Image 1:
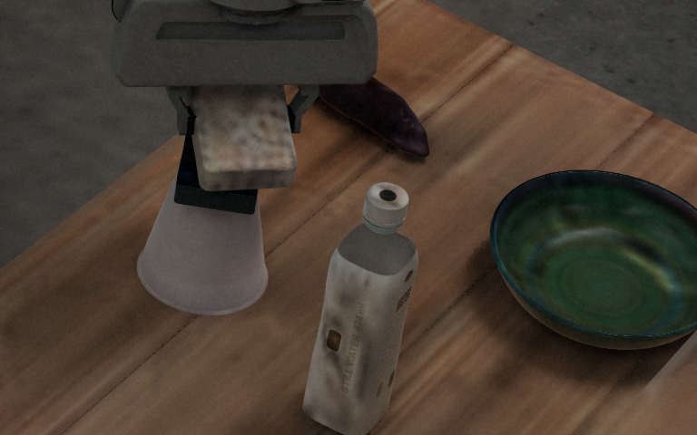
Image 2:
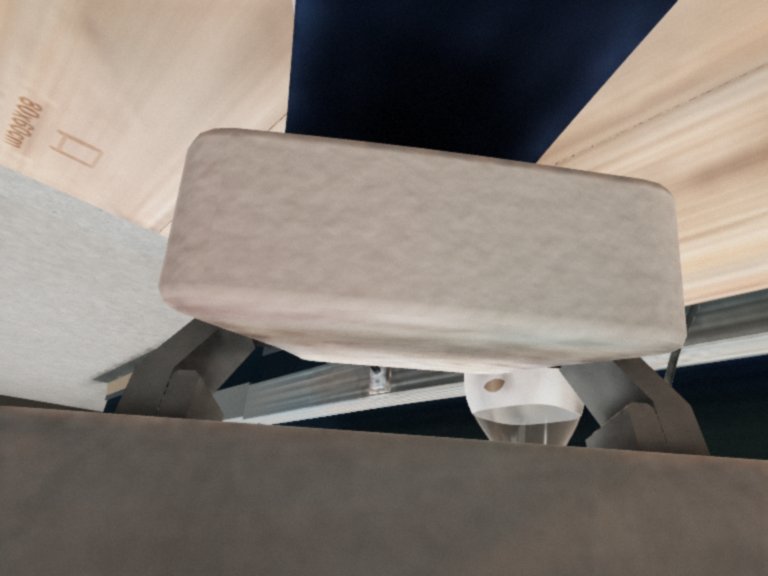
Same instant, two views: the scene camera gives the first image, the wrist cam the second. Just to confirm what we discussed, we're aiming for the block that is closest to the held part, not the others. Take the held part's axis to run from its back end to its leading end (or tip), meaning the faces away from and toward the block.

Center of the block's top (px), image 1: (223, 132)
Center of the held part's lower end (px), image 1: (237, 129)
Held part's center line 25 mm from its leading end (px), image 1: (241, 109)
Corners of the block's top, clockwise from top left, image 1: (190, 79), (268, 90), (258, 188), (176, 177)
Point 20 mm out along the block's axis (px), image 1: (226, 112)
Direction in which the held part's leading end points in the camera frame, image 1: [-0.17, 0.59, 0.79]
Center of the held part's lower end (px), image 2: (416, 261)
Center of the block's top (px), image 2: (401, 170)
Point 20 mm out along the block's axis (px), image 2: (398, 237)
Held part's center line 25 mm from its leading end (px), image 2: (411, 355)
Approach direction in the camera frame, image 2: [0.05, -0.89, 0.46]
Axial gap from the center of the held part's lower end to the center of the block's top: 1.6 cm
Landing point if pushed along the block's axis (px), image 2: (417, 213)
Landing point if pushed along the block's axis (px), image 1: (234, 146)

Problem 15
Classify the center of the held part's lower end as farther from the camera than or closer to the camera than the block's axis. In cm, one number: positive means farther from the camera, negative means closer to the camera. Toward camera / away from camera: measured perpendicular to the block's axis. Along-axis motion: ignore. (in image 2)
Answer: +1.7

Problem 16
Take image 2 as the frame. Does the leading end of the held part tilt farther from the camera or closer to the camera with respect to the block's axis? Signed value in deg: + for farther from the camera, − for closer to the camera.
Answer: -14

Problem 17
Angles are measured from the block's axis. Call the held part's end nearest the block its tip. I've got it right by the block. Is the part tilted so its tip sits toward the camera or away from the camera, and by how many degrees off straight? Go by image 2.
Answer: Tip toward the camera, 14°

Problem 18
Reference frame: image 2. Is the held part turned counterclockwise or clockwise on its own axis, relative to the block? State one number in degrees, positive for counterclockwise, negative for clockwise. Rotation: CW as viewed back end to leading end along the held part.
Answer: +14

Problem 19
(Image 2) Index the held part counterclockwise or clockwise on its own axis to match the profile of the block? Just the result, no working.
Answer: Clockwise

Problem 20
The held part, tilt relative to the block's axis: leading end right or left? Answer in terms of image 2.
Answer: Right

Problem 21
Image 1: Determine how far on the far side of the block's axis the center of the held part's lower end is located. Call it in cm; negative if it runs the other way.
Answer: -1.5
